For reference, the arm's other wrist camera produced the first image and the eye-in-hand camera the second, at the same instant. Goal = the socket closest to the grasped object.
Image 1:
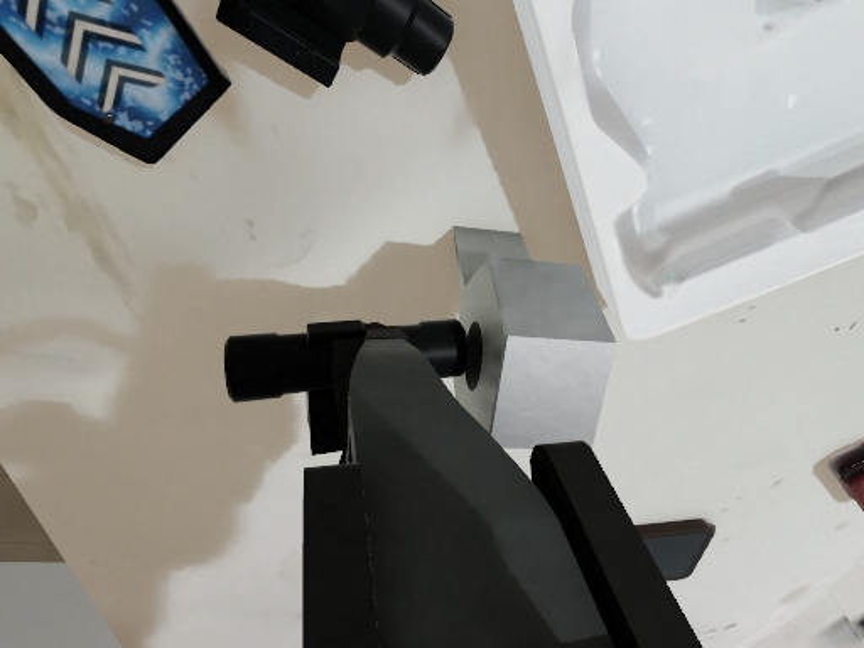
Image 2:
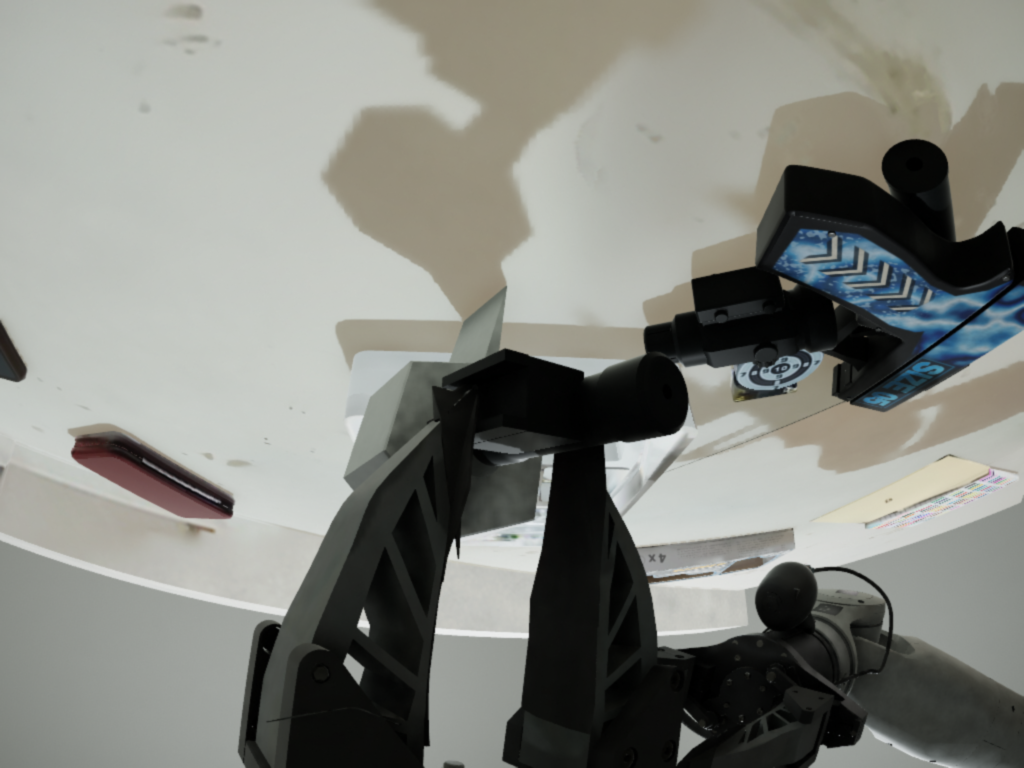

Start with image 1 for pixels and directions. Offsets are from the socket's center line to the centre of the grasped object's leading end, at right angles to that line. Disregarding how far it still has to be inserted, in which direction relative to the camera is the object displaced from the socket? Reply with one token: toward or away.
toward
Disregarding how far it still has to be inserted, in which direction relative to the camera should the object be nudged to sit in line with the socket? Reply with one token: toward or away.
away
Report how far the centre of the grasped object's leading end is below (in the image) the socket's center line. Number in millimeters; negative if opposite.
-2
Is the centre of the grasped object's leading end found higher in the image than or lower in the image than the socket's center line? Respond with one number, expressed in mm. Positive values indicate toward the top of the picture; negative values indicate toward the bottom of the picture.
+2
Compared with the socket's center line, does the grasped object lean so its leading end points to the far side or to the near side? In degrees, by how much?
far side, 8.3 deg
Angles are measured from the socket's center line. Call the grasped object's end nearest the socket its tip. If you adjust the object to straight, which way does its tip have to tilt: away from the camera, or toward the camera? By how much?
Toward the camera, 8.3 degrees
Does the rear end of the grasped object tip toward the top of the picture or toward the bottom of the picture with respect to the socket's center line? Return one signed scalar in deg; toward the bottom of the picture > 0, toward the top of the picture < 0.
+8.6
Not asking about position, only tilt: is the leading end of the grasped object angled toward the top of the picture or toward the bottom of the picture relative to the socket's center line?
up
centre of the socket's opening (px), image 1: [472, 356]
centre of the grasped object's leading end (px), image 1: [459, 347]
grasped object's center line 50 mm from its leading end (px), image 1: [285, 364]
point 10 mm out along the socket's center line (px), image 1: [440, 354]
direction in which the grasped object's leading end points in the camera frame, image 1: [0.95, -0.08, 0.30]
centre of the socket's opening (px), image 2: [474, 442]
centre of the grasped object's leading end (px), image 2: [490, 436]
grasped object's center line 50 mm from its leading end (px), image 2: [617, 404]
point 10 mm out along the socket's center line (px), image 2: [495, 431]
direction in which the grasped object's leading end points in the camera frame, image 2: [-0.59, 0.22, 0.78]
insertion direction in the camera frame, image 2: [-0.62, 0.39, 0.68]
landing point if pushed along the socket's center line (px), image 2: [481, 441]
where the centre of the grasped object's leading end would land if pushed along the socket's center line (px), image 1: [474, 347]
